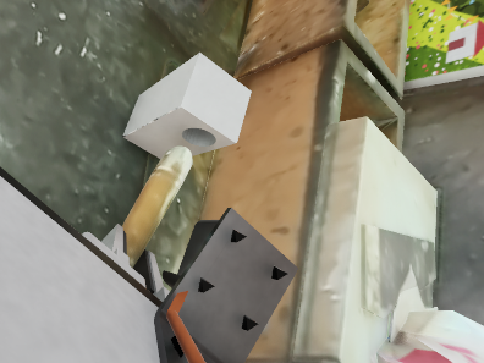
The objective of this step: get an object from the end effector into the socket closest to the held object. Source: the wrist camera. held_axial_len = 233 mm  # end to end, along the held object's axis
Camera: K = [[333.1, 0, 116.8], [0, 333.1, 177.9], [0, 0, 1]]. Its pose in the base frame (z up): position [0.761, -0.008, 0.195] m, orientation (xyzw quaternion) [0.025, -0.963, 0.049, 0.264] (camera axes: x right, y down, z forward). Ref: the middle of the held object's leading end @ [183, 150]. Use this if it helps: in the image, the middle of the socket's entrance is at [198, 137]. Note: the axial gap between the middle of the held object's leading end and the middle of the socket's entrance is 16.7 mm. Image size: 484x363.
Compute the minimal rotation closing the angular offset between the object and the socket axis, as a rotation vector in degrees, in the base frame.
[4, -2, 9]
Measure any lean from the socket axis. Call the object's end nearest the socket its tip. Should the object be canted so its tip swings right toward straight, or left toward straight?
Left
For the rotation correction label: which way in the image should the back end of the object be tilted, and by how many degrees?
Right, 10°
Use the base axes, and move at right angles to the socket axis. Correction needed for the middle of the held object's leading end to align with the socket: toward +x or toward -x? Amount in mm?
-x, 9.9 mm
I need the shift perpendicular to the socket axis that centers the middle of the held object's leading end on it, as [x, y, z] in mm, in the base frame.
[-9.9, 4.1, -3.0]
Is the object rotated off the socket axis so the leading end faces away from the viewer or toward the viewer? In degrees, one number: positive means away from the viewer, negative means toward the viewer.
2
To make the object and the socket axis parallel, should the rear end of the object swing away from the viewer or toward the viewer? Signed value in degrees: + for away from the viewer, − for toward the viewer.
2
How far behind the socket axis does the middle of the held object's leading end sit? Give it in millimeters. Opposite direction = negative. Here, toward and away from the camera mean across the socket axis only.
-8.8
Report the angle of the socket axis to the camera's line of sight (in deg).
62°
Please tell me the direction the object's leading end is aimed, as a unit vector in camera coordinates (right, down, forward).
[0.50, -0.81, 0.30]
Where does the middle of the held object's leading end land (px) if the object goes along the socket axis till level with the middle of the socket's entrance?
[190, 128]
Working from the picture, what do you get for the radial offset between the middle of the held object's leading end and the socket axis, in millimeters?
11.1 mm
